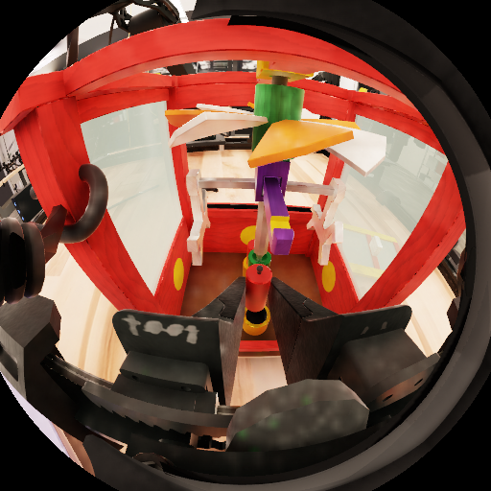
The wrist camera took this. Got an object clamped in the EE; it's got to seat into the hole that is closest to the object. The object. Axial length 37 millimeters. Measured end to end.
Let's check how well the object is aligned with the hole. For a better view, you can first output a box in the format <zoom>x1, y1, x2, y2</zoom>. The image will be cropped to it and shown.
<zoom>190, 240, 300, 350</zoom>
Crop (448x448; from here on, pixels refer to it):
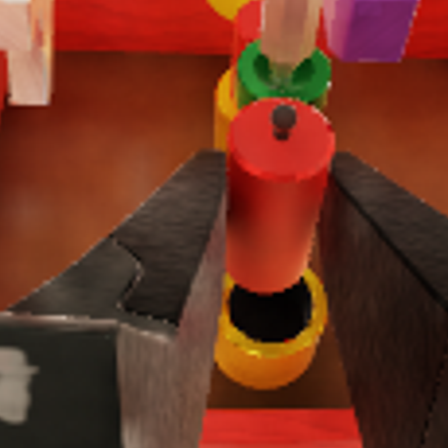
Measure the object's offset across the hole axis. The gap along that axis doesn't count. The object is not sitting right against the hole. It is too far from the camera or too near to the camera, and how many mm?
Too far from the camera, by 2.1 mm.
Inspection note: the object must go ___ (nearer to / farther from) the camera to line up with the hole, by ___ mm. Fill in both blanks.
Nearer to, 2.1 mm
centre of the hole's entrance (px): (270, 303)
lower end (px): (264, 257)
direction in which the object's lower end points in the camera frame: [-0.03, 0.73, 0.68]
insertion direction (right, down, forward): [-0.04, 0.71, 0.70]
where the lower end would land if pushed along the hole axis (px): (258, 290)
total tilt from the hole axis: 1.7°
